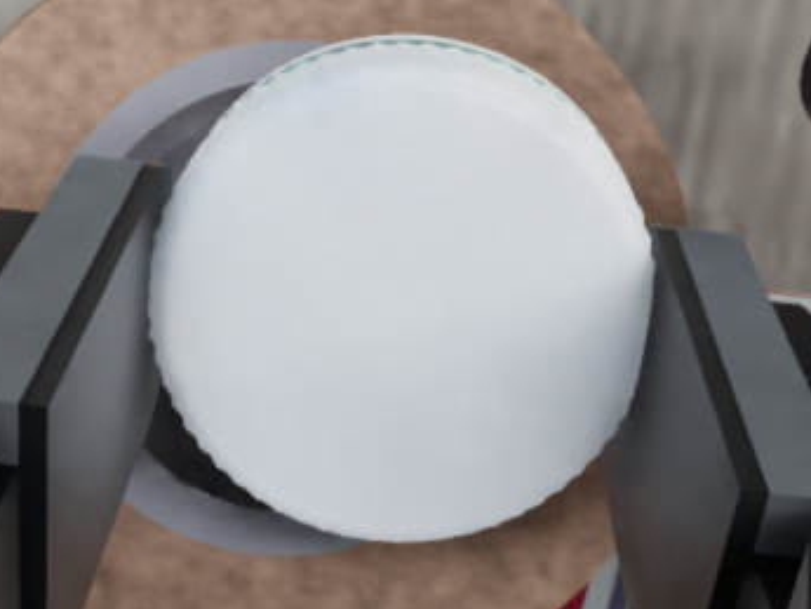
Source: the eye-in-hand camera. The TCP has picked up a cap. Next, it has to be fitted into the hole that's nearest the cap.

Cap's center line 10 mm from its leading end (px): [402, 306]
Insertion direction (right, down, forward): [0.01, 0.20, 0.98]
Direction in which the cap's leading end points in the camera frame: [0.02, -0.30, 0.95]
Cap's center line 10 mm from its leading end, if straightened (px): [404, 240]
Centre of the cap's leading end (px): [404, 265]
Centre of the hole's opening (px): [290, 288]

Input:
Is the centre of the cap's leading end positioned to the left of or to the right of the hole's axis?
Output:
Right
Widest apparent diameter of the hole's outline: 441 px
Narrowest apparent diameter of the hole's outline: 427 px
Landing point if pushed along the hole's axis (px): [404, 291]

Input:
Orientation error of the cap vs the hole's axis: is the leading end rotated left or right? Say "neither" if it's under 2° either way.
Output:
neither

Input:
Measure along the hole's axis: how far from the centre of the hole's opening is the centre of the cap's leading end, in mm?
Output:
Hard to tell when looking along the axis: roughly 1 to 15 mm. A side view would help.

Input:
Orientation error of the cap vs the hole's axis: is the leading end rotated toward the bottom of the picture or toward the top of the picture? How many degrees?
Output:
29° up

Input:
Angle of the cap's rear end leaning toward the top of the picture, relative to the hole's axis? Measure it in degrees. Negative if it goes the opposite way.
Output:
-29
